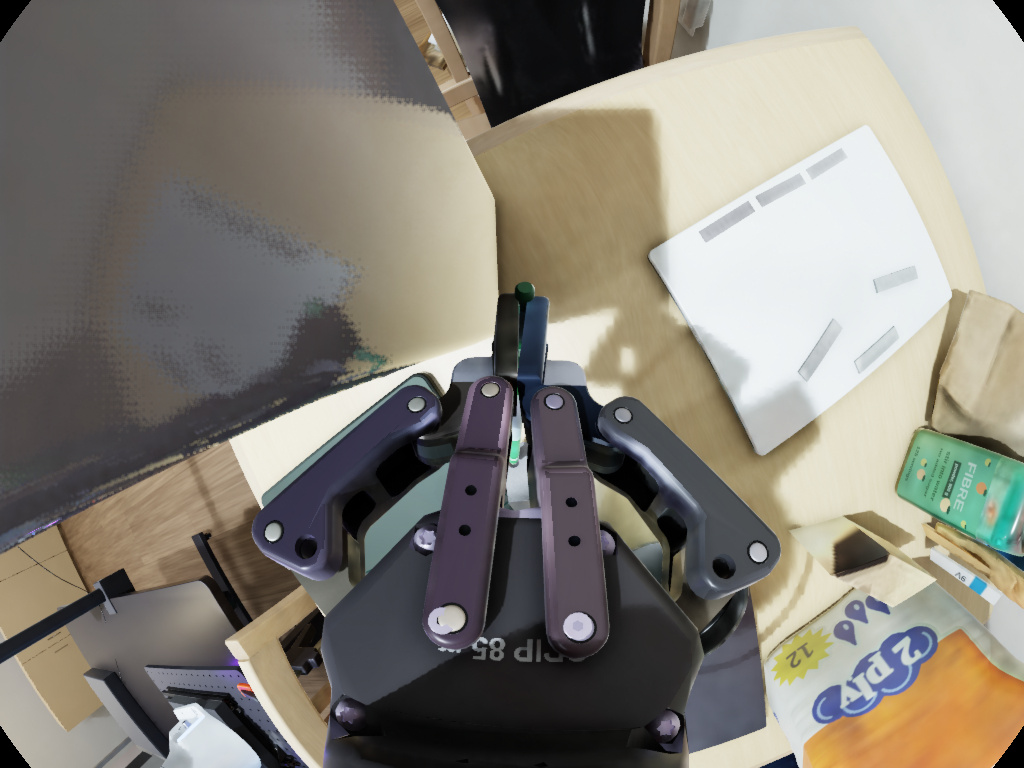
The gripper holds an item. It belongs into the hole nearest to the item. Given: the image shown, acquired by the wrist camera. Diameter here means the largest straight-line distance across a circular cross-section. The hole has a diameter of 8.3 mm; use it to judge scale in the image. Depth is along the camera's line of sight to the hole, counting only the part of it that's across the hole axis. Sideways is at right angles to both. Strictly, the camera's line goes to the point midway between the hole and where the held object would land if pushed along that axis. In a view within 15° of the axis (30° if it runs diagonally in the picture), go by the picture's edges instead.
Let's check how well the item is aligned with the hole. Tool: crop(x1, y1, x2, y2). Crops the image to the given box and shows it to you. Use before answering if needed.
crop(450, 420, 550, 520)
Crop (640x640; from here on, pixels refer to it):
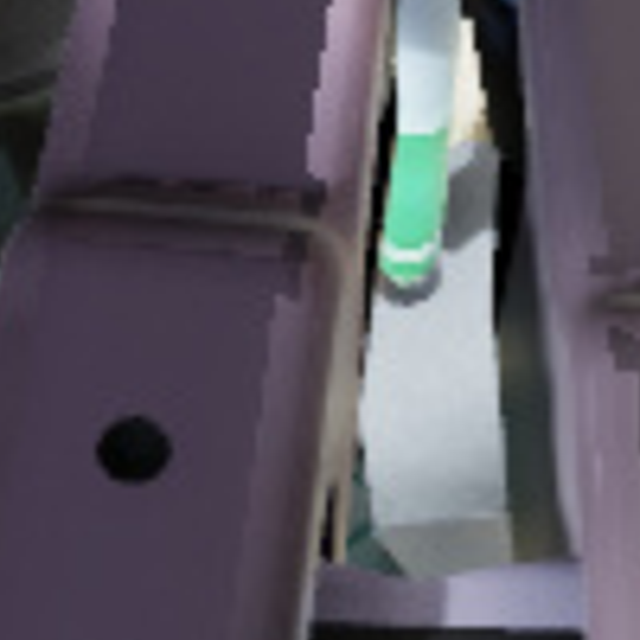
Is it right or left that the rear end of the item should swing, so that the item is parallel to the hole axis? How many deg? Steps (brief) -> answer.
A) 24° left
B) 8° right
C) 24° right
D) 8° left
Leading end at (403, 279)
50 mm back along its center line: (414, 124)
If it were straight, that would be at (340, 144)
The difference has a component of 75.9 px right
At about 10.6 px/mm, that's 75.9 / 10.6 = 7.2 mm
Its rear end leans asin(7.2 / 50) = 8° that way, so its leading end points left
Answer: D
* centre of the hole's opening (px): (406, 270)
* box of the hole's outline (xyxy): [369, 234, 443, 306]
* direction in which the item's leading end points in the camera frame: [-0.02, 0.47, 0.88]
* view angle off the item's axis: 17°
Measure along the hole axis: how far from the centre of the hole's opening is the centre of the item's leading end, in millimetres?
Unclear from this far: about 0 to 22 mm. A closer look would settle it.
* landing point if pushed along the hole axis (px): (407, 286)
